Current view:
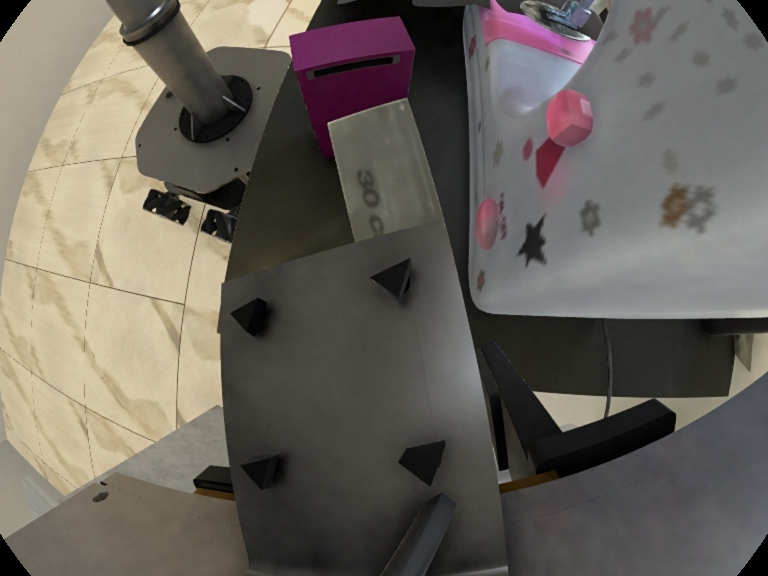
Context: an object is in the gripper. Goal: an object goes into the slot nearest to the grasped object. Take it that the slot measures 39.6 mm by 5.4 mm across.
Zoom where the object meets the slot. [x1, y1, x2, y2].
[200, 0, 460, 260]
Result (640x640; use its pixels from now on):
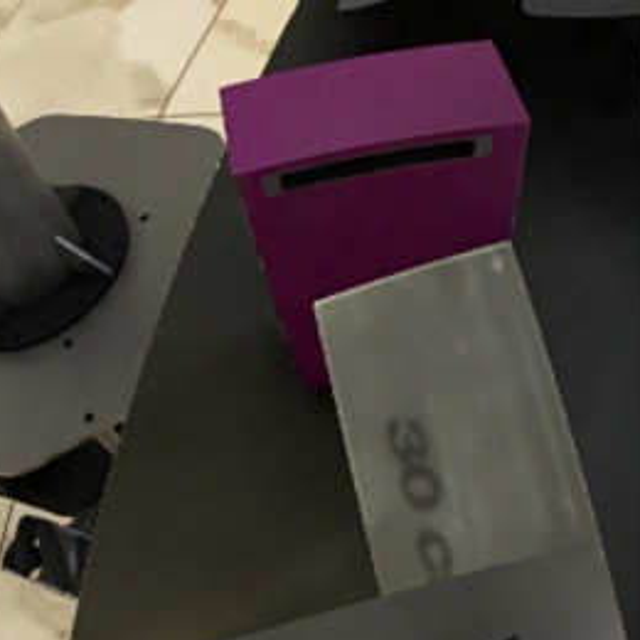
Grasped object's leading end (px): [410, 271]
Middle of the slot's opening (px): [378, 162]
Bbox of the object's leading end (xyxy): [312, 238, 510, 306]
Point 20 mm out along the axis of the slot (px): [399, 232]
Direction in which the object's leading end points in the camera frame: [-0.24, -0.97, -0.04]
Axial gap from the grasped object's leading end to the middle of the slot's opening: 32.4 mm
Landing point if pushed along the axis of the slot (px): [373, 150]
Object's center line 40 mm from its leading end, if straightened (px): [466, 470]
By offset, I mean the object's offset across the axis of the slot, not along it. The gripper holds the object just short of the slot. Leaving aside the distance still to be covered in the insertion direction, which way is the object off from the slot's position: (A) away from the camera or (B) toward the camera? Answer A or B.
B
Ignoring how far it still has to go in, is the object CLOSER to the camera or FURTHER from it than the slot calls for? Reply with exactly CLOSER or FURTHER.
CLOSER
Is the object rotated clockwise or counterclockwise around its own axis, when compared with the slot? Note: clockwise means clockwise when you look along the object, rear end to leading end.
Counterclockwise
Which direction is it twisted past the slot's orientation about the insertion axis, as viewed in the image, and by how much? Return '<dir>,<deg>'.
counterclockwise,13.9
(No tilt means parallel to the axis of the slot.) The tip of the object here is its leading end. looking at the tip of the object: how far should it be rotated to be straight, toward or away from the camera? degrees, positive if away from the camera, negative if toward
+5.4°
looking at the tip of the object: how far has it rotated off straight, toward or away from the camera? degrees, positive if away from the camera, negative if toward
-5.4°
